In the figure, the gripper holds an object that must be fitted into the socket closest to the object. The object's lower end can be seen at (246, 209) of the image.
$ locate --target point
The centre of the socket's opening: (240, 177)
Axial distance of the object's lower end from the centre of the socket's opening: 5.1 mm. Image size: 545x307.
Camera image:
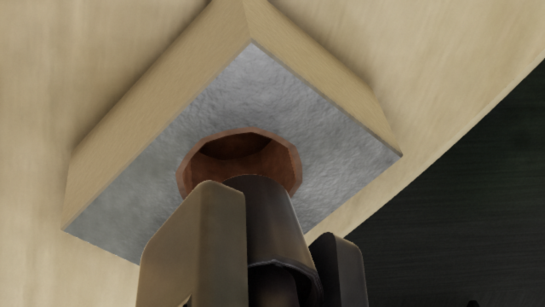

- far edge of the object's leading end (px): (252, 243)
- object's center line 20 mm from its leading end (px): (261, 292)
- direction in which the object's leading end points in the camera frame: [-0.14, -0.55, 0.83]
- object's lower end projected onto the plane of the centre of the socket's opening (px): (243, 189)
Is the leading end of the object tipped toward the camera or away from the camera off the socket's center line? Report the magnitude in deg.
away, 7°
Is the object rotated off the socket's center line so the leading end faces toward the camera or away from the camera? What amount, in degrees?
away, 7°
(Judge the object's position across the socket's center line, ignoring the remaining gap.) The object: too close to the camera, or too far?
Too far
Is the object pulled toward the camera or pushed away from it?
pushed
